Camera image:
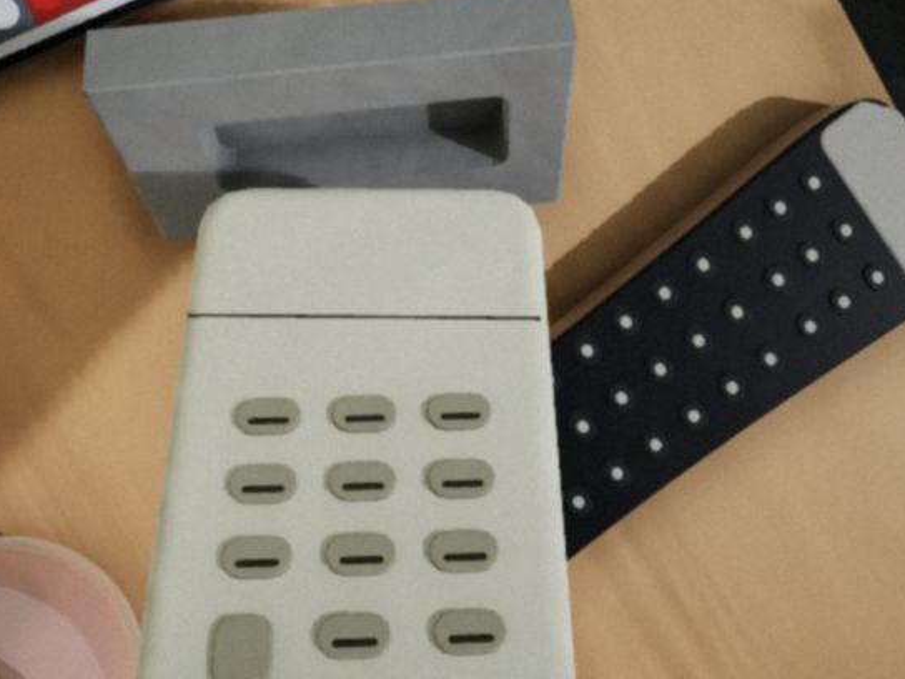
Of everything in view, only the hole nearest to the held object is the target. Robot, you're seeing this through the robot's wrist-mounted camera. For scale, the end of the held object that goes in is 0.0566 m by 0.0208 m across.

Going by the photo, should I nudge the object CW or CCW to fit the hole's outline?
Nudge it 4° CCW.

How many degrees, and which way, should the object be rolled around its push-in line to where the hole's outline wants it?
4° counterclockwise.

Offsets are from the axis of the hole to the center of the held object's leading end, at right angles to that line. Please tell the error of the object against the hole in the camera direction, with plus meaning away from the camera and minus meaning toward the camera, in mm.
-8.6 mm

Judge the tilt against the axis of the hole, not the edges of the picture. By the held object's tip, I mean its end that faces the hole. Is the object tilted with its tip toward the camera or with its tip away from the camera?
It's tilted 6° with its tip away from the camera.

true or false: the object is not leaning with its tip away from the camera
false

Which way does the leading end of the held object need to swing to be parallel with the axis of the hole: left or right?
left

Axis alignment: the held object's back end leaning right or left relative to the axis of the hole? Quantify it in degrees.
5° left

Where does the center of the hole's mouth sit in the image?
(359, 146)

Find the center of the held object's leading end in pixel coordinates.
(372, 218)

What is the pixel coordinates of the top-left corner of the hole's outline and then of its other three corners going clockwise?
(193, 126), (511, 94), (508, 164), (221, 193)

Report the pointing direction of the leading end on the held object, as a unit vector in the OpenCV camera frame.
[-0.02, -0.83, 0.56]

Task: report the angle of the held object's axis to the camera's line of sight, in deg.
53

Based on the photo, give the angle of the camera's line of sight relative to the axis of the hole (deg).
54

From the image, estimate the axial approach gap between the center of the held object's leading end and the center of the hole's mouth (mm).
21.8

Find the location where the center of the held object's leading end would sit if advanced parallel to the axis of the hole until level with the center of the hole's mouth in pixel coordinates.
(364, 118)

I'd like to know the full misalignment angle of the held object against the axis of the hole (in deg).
7
